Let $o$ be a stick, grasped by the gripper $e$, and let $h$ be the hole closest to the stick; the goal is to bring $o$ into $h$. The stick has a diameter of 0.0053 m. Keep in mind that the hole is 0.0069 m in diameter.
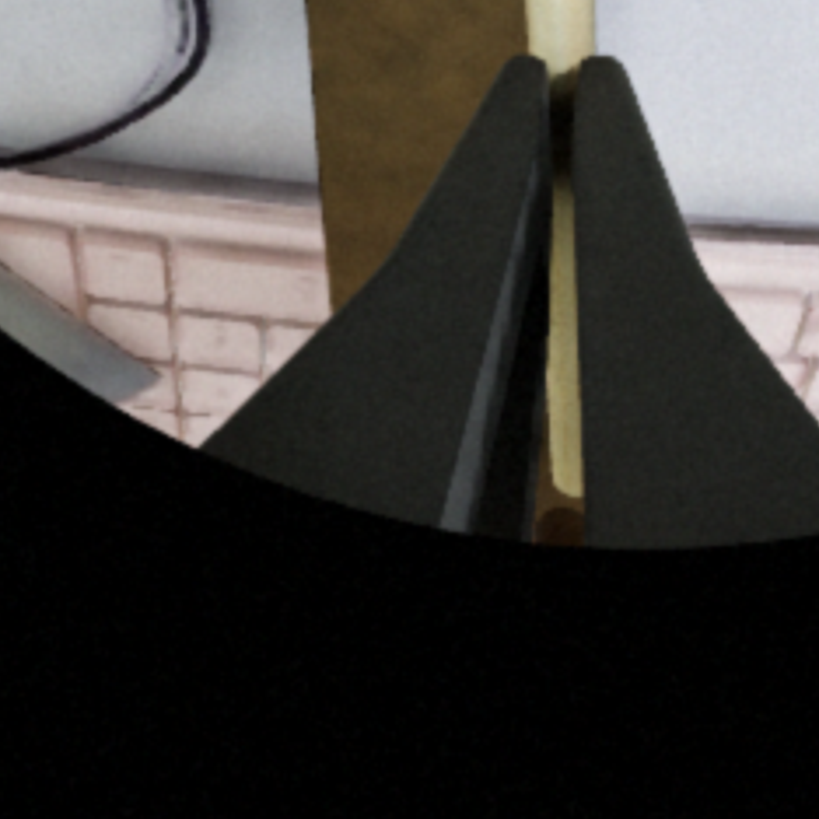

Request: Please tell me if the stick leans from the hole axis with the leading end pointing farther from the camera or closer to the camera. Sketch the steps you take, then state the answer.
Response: Leading end at [578, 477]
50 mm back along its center line: [567, 172]
If it were straight, that would be at [568, 228]
The difference has a component of 57.9 px farther from the camera
At about 9.85 px/mm, that's 57.9 / 9.85 = 5.9 mm
Its rear end leans asin(5.9 / 50) = 7° that way, so its leading end points closer to the camera
=> Closer
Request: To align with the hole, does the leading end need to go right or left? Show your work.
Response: Leading end at [578, 477], hole at [562, 533]
Gap along the axis ≈ 20.0 mm
Pushed straight in, it lands at [581, 547]
Its miss has a component of 17.5 px right
Scale that way ≈ 8.64 px/mm
Offset = 17.5 / 8.64 = 2.0 mm
=> Left
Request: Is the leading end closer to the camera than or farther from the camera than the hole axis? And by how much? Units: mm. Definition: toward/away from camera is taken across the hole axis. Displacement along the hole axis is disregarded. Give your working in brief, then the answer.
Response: Leading end at [578, 477], hole at [562, 533]
Gap along the axis ≈ 20.0 mm
Pushed straight in, it lands at [581, 547]
Its miss has a component of 14.5 px closer to the camera
Scale that way ≈ 7.72 px/mm
Offset = 14.5 / 7.72 = 1.9 mm
=> Closer, 1.9 mm
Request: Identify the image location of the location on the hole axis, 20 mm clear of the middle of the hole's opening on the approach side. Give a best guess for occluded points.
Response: [558, 463]
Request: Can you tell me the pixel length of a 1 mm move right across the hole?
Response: 8.6
